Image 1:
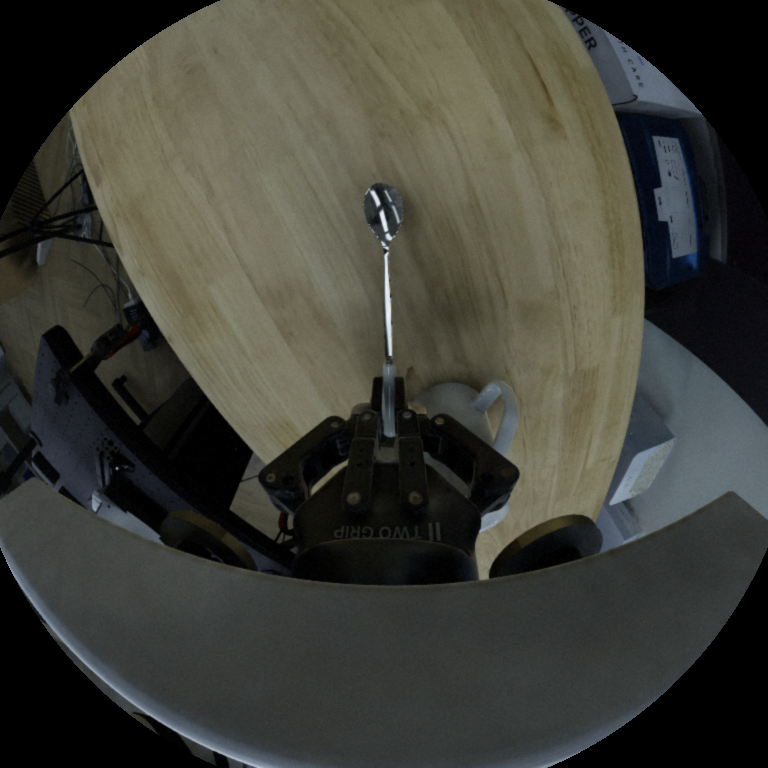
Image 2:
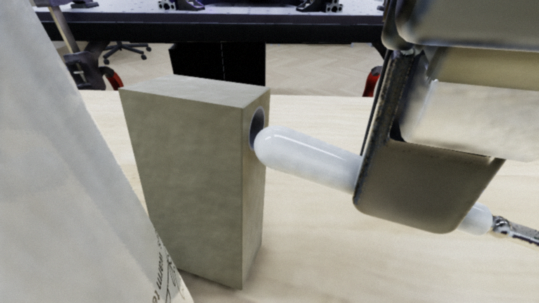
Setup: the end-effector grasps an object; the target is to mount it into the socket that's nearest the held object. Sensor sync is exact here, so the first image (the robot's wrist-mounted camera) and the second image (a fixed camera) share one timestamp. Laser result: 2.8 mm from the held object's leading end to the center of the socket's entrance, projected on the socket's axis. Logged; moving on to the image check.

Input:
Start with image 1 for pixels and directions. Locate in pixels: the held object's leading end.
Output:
(390, 435)
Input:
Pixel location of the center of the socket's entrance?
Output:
(379, 437)
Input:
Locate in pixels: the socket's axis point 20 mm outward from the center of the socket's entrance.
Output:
(376, 418)
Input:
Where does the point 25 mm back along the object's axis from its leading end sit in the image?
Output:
(390, 408)
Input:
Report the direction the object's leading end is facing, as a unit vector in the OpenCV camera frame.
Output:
[0.03, 0.89, 0.46]
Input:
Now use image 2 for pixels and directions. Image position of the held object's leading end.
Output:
(255, 139)
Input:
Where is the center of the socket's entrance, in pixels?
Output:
(257, 128)
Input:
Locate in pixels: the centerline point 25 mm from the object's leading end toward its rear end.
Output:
(337, 168)
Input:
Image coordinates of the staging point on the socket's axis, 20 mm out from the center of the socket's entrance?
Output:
(316, 139)
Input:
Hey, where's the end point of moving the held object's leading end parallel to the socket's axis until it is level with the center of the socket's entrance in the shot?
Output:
(246, 137)
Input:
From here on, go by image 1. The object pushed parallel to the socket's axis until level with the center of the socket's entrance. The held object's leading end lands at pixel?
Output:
(390, 438)
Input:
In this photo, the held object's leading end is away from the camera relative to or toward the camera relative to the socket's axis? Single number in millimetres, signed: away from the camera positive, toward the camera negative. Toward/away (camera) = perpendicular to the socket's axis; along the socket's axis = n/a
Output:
-3.1
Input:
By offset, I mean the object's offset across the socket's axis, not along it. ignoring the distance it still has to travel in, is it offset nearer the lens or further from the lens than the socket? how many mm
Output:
nearer the lens, 3.1 mm
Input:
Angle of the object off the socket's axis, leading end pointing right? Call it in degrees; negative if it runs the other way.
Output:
-5.6
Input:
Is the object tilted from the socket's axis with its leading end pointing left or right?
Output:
left
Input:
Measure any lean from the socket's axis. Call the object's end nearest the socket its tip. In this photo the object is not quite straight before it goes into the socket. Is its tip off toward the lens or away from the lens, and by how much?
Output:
Toward the lens, 6.4°
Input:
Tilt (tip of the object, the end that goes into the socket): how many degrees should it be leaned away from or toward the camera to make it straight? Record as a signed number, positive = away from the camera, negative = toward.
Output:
6.4°
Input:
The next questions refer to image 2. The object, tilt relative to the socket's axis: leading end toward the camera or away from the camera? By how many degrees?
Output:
0.1° away
